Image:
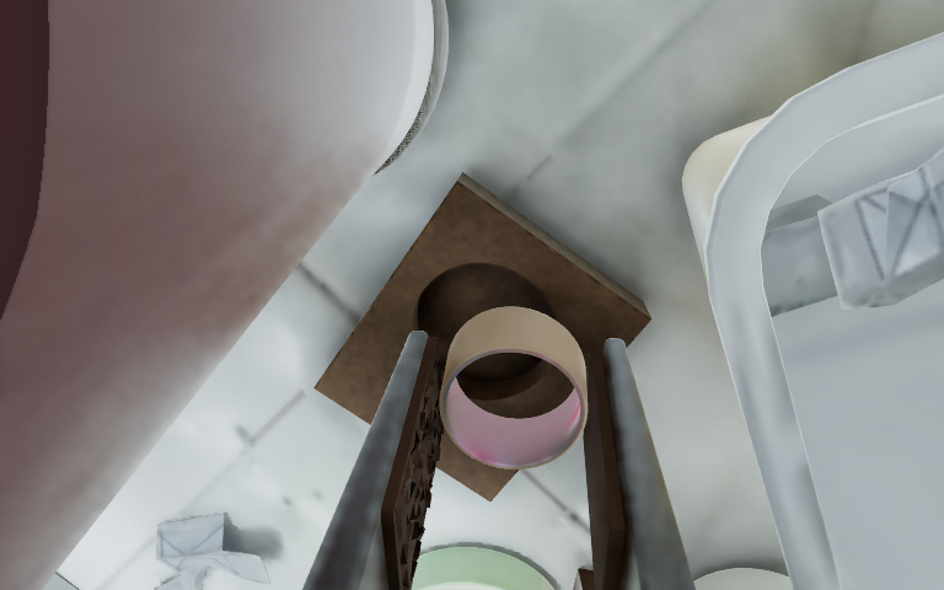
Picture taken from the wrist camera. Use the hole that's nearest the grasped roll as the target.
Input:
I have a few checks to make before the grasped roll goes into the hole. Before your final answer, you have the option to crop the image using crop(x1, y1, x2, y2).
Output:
crop(280, 150, 680, 550)
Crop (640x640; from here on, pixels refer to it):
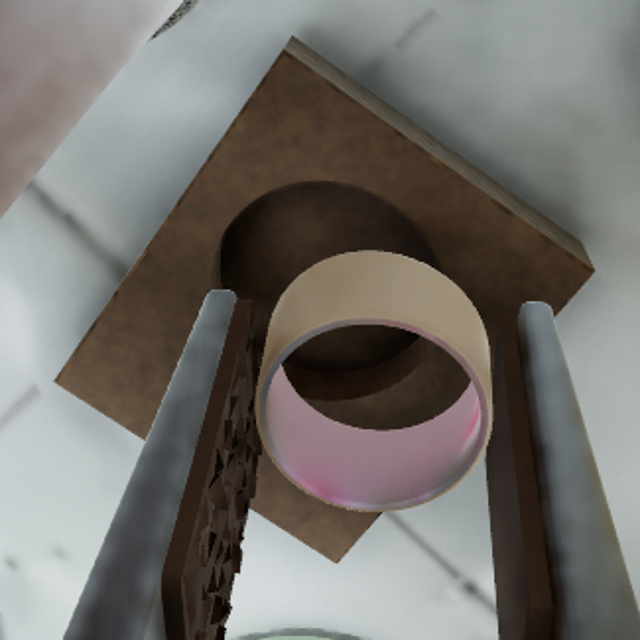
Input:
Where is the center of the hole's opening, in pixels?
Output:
[326, 294]
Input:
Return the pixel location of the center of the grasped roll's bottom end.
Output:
[378, 348]
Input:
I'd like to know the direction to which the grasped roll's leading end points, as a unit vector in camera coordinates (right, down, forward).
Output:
[0.09, -0.44, 0.89]
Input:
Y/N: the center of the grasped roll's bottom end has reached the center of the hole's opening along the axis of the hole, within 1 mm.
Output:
No
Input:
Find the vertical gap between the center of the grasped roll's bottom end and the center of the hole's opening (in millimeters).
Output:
14 mm
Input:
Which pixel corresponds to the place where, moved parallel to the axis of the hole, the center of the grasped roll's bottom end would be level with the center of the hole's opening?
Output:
[380, 308]
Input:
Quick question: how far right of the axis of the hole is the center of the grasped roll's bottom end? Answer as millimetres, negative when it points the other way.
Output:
8
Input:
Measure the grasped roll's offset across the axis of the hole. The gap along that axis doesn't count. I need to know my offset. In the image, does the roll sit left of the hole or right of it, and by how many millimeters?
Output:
Right of it, 8 mm
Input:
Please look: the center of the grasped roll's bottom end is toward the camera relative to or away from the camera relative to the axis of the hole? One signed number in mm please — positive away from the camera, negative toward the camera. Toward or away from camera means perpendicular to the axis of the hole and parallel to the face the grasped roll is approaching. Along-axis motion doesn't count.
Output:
1
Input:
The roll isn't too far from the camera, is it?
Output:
Yes, it is.
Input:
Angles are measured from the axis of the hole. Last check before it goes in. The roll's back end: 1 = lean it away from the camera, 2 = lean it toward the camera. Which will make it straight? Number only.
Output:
2
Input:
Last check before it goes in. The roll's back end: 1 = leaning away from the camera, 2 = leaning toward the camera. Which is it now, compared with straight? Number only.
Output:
1
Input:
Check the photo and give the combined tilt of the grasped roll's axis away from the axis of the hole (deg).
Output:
7°
